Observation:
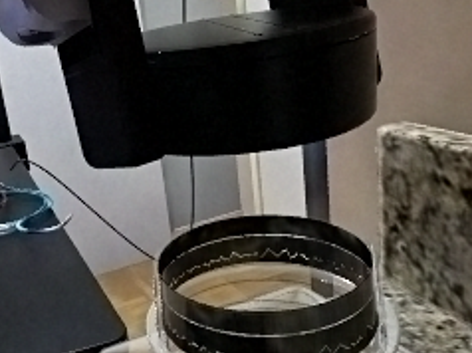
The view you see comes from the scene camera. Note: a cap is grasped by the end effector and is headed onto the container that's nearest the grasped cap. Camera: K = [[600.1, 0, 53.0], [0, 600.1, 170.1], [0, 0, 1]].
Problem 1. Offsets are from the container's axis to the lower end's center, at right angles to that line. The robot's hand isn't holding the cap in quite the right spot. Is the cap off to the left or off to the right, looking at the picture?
It's off to the left.
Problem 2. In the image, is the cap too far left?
Yes
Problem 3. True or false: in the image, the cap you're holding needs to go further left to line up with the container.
False
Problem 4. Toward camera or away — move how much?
3 mm toward the camera.
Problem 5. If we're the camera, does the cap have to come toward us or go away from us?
toward us
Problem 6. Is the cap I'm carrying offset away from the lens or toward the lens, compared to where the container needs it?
It's offset away from the lens.
